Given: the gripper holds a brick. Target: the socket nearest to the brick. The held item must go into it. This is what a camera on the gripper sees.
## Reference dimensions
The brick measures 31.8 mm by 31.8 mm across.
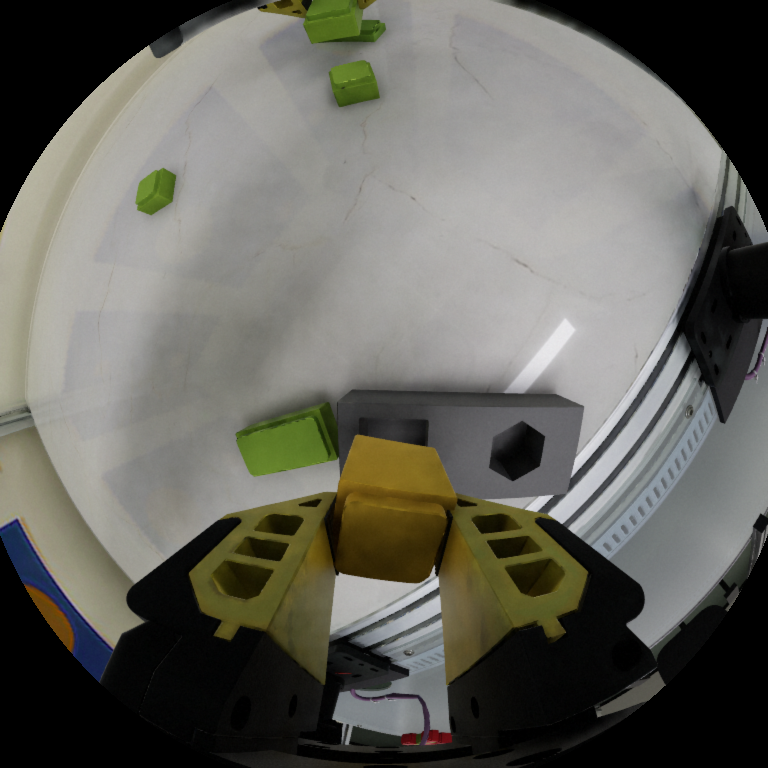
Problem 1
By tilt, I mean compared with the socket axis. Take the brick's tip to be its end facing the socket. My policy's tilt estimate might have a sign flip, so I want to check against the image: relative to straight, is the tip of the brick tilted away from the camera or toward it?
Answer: The tip is tilted away from the camera.
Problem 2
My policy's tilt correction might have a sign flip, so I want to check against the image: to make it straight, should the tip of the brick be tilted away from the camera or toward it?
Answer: The tip should be tilted toward the camera.
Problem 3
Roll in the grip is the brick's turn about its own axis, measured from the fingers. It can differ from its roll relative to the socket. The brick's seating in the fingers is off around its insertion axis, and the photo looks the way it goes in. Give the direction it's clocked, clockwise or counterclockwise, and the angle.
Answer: clockwise, 10°
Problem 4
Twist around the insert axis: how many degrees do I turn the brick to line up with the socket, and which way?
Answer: 10°, counterclockwise
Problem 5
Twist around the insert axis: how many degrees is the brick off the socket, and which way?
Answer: 10°, clockwise
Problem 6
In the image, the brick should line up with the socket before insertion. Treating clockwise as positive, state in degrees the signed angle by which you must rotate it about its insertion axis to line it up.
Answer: -10°
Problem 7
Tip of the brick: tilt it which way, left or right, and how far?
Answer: 5° to the right
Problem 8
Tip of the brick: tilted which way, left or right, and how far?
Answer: 5° to the left
